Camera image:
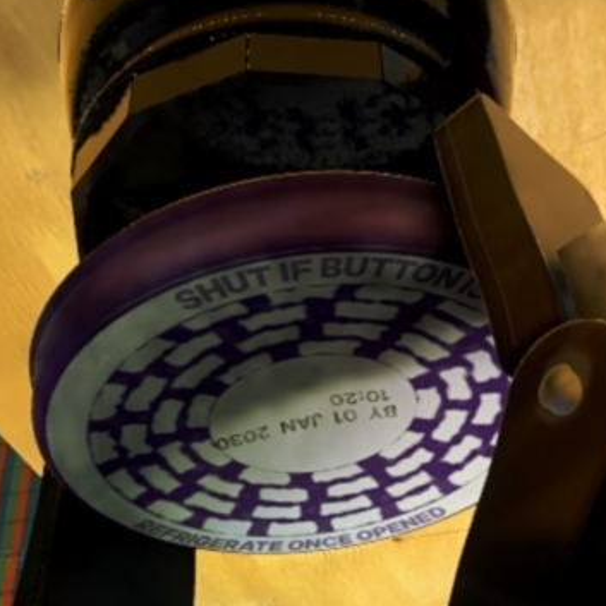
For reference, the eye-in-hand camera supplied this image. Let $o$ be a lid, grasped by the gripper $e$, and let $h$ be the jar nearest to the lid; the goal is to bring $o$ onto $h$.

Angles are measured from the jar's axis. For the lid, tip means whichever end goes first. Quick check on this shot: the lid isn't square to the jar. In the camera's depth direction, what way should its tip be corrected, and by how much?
Toward the camera, 2°

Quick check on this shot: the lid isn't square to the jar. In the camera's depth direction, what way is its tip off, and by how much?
Away from the camera, 2°

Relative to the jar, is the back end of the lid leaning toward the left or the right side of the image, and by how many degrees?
Toward the right side, 5 degrees

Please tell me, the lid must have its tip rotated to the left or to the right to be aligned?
To the right.

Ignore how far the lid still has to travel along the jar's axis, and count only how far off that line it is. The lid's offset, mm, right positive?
2 mm

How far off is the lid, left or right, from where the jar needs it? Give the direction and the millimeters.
2 mm right

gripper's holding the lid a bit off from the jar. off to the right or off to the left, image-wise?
to the right
